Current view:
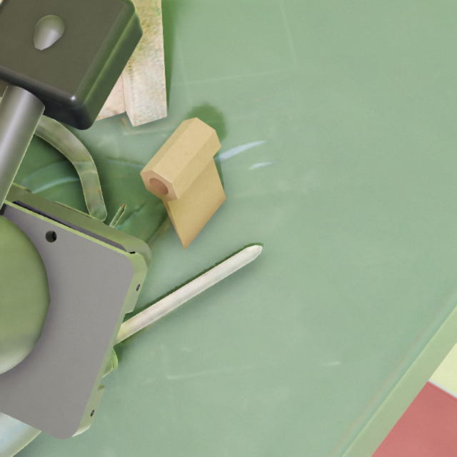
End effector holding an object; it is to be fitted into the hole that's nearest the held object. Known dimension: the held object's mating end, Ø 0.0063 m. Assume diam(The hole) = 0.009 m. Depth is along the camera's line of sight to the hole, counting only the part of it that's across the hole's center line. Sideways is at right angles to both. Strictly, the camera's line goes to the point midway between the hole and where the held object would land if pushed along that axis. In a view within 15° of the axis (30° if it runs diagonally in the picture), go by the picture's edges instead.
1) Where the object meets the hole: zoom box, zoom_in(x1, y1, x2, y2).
zoom_in(80, 120, 200, 240)
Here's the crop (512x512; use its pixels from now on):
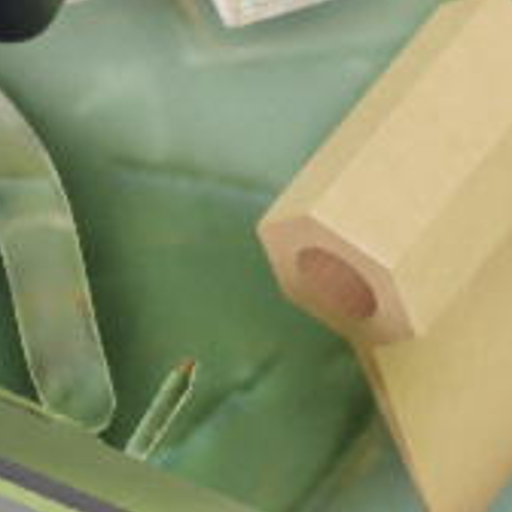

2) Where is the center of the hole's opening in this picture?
(336, 283)

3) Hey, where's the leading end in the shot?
(193, 362)

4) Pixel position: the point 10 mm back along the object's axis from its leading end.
(139, 446)

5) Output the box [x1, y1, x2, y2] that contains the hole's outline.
[296, 247, 377, 318]

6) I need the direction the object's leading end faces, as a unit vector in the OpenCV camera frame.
[0.46, -0.77, 0.44]

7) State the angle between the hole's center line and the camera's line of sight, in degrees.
62

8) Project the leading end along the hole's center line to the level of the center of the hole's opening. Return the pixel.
(292, 243)

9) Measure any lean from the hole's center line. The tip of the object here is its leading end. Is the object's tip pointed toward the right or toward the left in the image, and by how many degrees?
Toward the left, 7°

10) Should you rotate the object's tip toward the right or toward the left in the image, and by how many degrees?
Toward the right, 7°

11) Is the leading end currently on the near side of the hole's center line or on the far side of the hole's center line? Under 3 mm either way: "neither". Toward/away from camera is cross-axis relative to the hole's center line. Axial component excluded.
neither
